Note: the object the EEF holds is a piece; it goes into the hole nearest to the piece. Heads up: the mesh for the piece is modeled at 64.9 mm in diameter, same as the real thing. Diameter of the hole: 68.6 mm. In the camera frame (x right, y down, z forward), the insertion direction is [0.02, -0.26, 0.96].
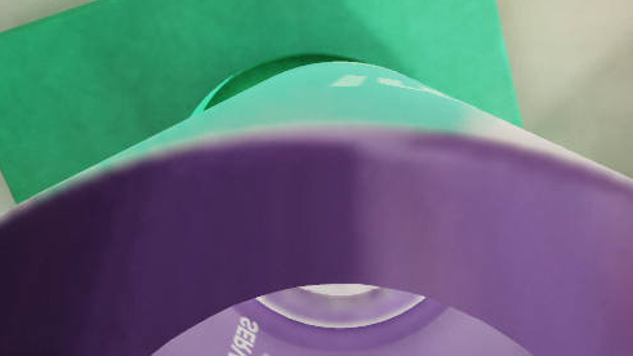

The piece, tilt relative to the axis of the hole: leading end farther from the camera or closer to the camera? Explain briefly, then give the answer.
Leading end at (338, 202)
50 mm back along its center line: (339, 293)
If it were straight, that would be at (343, 309)
The difference has a component of 15.7 px closer to the camera
At about 6.13 px/mm, that's 15.7 / 6.13 = 2.6 mm
Its tail end leans asin(2.6 / 50) = 3° that way, so its leading end points farther from the camera
Answer: Farther
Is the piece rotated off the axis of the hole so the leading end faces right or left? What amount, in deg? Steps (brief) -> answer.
Leading end at (338, 202)
50 mm back along its center line: (339, 293)
If it were straight, that would be at (343, 309)
The difference has a component of 3.8 px left
At about 6.77 px/mm, that's 3.8 / 6.77 = 0.6 mm
Its tail end leans asin(0.6 / 50) = 1° that way, so its leading end points right
Answer: Right, 1 deg
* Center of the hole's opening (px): (312, 200)
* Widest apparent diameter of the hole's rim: 290 px
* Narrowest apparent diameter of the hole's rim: 275 px
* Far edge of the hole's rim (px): (309, 330)
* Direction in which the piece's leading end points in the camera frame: [0.03, -0.21, 0.98]
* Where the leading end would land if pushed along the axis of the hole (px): (338, 199)
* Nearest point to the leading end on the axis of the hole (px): (312, 204)
